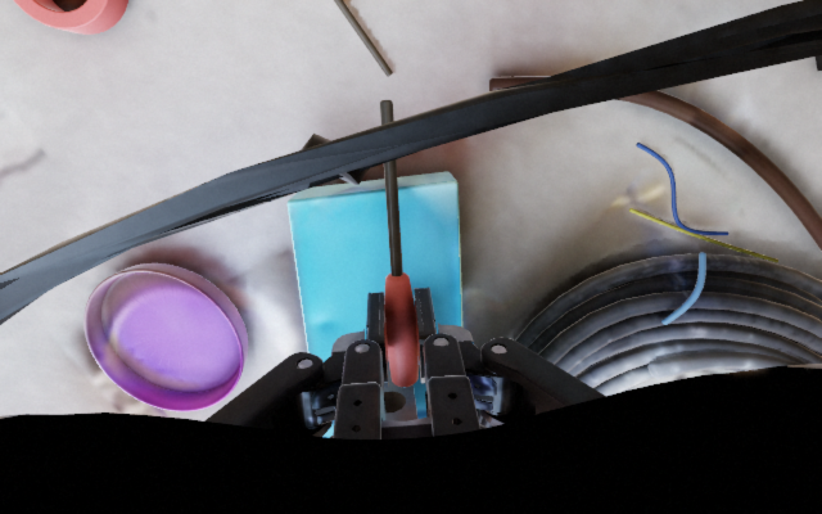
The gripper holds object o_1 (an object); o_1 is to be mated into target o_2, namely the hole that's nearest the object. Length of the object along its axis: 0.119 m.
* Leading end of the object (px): (405, 382)
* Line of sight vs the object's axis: 56.4 degrees
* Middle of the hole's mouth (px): (389, 401)
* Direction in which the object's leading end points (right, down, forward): [0.06, 0.95, 0.31]
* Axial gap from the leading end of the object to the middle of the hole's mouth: 7.5 mm
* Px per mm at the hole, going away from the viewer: 1.4
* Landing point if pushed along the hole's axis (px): (406, 396)
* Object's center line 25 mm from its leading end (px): (401, 331)
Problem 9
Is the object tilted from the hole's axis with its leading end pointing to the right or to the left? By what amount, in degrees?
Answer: Left, 0.3 degrees
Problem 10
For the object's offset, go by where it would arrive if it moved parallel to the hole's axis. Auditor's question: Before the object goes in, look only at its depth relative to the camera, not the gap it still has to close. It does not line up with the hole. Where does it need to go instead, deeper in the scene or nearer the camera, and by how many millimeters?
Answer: Nearer the camera, 2.8 mm
